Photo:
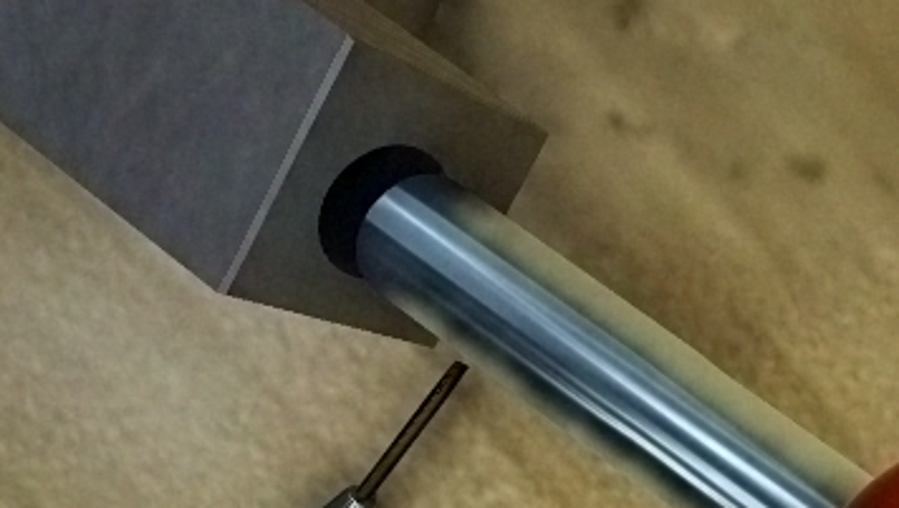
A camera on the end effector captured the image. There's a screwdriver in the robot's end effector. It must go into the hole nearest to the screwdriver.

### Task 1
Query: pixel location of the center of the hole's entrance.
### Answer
(386, 213)
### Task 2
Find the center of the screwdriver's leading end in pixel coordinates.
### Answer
(413, 234)
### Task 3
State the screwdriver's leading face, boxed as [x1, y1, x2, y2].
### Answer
[352, 171, 471, 295]
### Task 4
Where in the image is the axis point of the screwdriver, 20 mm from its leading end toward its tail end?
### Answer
(592, 363)
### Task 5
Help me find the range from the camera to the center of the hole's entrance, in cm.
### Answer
14.1 cm
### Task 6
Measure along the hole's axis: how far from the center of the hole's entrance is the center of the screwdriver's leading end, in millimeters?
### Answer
1 mm
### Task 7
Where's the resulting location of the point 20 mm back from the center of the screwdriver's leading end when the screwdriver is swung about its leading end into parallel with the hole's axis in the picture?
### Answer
(591, 367)
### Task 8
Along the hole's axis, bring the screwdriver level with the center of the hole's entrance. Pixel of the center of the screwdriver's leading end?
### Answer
(403, 226)
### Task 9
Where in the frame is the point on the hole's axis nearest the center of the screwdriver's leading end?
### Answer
(396, 221)
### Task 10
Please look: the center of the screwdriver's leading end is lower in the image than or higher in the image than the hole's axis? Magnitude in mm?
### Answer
0 mm
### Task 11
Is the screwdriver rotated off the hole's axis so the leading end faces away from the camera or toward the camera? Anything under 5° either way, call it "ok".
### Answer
ok
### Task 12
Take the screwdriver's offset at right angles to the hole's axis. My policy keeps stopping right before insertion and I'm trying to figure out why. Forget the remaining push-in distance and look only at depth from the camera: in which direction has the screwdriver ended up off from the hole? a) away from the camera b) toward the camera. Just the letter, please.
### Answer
a
